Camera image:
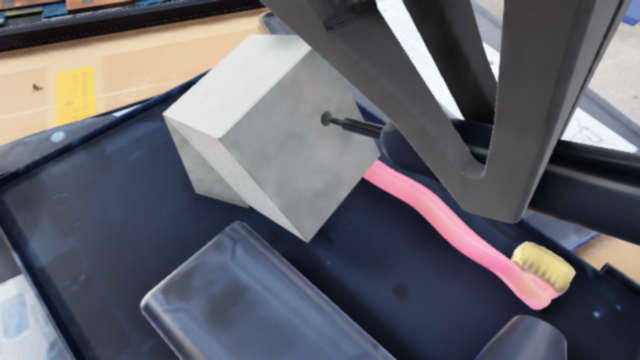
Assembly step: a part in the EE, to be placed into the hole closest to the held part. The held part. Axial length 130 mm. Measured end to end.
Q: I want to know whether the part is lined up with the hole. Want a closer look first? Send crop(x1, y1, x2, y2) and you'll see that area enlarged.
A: crop(290, 70, 390, 170)
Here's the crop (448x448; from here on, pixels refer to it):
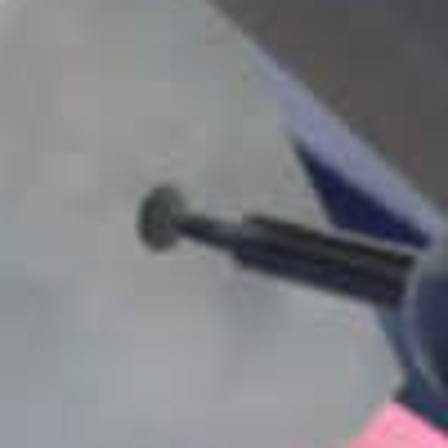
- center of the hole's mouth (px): [164, 218]
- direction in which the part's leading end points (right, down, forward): [-0.66, -0.29, 0.70]
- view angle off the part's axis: 44°
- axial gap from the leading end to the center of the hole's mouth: 1.1 mm
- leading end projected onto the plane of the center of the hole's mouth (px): [163, 219]
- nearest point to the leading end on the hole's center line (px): [172, 220]
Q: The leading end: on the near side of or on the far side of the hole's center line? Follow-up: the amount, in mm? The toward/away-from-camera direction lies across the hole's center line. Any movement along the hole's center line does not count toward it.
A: 0.0 mm
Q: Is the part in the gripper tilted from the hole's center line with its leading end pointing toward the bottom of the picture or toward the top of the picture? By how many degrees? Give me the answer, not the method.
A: 0°
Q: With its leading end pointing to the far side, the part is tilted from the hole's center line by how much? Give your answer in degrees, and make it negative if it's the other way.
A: -1
